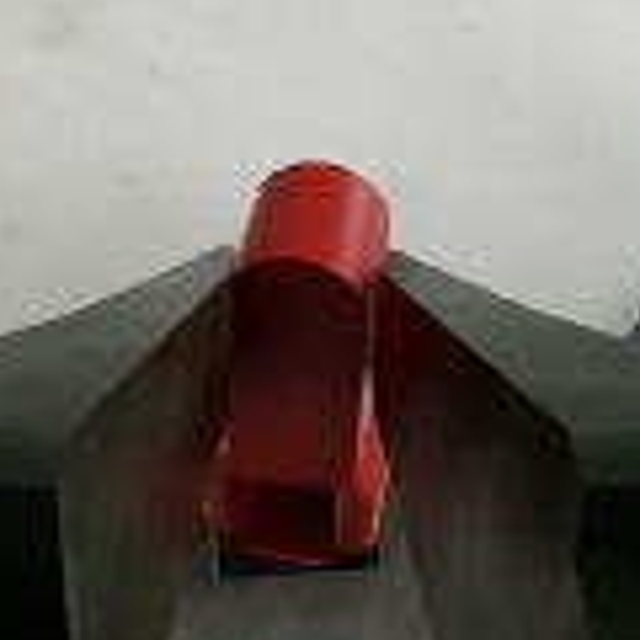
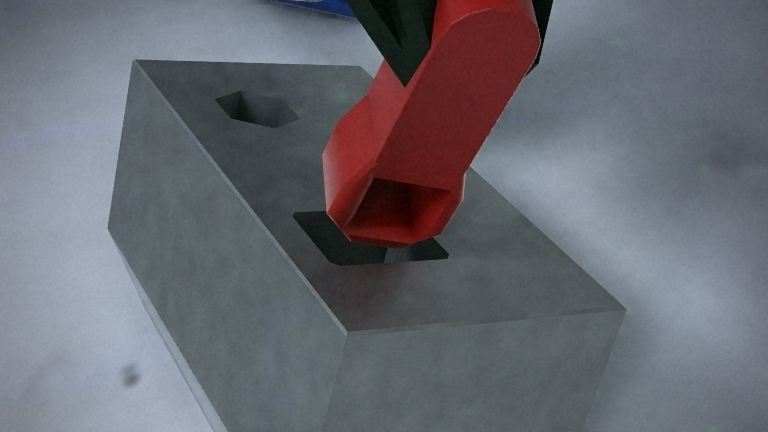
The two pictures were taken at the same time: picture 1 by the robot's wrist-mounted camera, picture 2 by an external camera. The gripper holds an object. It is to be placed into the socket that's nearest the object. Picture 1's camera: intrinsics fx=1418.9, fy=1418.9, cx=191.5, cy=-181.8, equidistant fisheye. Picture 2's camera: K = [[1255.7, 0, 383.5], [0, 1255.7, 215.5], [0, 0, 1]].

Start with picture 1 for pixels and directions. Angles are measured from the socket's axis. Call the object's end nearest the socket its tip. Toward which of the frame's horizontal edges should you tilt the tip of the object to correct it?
Toward the top edge

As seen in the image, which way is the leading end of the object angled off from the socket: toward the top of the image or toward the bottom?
bottom

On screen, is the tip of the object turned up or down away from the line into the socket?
down

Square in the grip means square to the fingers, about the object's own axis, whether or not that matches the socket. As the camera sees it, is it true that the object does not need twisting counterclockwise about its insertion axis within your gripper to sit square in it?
No

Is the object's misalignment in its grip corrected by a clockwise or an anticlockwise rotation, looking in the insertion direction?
Anticlockwise

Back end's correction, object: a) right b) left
b

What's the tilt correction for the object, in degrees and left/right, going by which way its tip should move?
1.8° right

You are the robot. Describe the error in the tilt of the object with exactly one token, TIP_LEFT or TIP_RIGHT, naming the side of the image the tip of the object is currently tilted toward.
TIP_LEFT

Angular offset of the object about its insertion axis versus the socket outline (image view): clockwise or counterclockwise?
clockwise

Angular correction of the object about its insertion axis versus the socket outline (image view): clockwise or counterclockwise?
counterclockwise

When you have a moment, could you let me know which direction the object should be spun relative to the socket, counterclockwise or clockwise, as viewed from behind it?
Counterclockwise

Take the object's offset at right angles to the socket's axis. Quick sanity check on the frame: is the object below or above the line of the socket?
Below
